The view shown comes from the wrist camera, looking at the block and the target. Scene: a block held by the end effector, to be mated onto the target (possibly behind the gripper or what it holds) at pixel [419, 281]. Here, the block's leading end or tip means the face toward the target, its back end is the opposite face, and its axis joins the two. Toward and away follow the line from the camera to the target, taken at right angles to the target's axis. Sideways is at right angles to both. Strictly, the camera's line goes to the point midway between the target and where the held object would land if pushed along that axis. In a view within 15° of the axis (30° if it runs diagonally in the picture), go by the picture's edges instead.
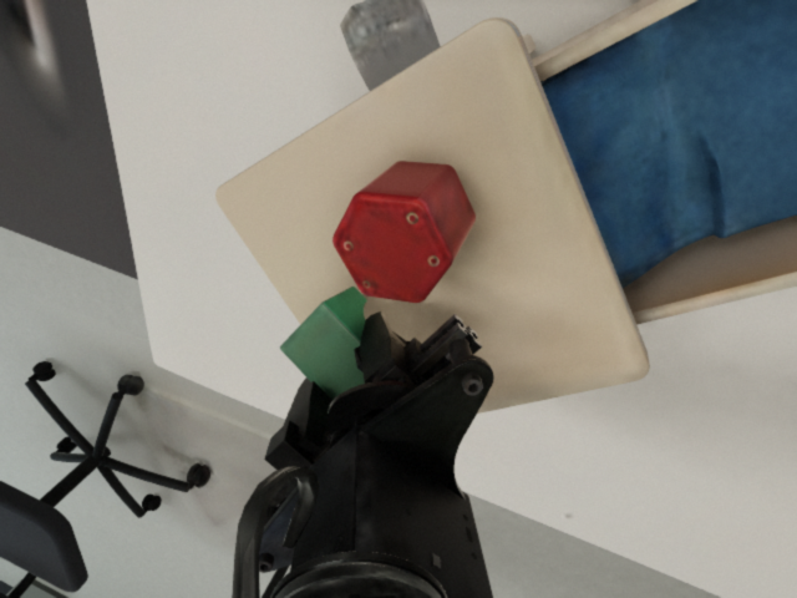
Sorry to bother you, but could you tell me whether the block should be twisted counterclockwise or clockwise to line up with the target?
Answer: Clockwise
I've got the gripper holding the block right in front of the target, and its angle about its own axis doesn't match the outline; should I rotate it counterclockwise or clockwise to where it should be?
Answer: Rotate it 21° clockwise.
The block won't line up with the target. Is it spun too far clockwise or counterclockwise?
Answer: It's spun 21° too far counterclockwise.
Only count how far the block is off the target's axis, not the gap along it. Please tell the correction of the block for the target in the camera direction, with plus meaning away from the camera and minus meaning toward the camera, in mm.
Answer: -31.5 mm
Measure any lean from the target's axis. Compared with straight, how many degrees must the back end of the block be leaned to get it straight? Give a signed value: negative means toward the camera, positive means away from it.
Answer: +14°
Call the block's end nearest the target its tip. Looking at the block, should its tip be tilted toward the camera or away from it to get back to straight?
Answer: toward
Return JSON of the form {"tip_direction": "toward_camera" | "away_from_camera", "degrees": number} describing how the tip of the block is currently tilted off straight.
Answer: {"tip_direction": "away_from_camera", "degrees": 14}
